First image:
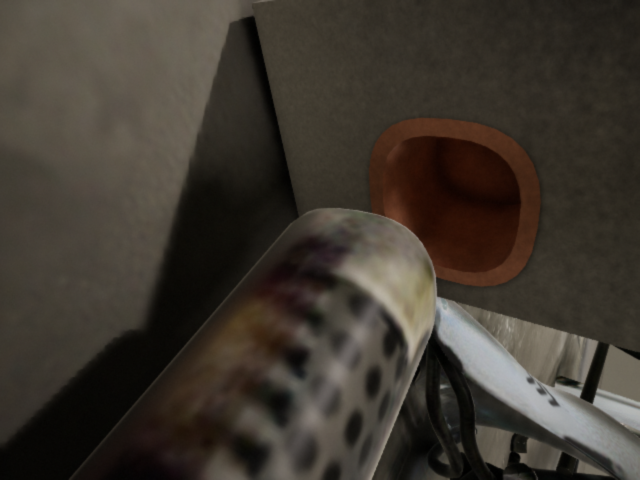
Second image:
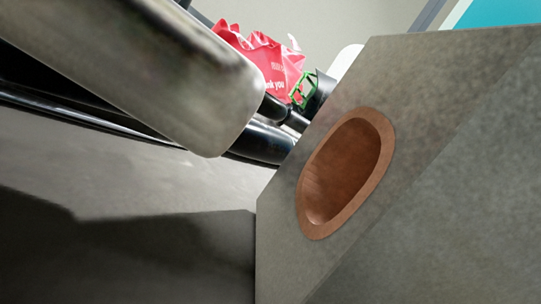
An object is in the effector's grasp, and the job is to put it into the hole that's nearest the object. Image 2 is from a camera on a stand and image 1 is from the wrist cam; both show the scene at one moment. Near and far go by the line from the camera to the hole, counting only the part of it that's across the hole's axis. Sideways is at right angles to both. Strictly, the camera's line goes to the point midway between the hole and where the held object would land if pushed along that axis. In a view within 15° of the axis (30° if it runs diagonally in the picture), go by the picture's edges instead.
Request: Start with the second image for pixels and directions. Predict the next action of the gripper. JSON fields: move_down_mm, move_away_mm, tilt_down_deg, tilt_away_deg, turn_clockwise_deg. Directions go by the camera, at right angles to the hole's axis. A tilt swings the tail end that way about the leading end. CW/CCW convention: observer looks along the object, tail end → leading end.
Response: {"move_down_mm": -1.9, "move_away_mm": -5.0, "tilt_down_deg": 4, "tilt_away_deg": 5, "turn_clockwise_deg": 0}
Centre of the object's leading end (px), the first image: (369, 266)
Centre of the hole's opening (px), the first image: (445, 208)
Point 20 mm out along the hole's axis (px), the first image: (411, 251)
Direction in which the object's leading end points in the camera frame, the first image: [0.47, -0.60, 0.65]
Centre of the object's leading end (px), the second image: (242, 119)
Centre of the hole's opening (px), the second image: (334, 167)
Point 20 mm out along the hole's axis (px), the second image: (283, 136)
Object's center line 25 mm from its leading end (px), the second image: (171, 70)
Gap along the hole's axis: 33.2 mm
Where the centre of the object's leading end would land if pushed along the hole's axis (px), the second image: (326, 168)
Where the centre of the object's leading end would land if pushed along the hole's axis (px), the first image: (433, 191)
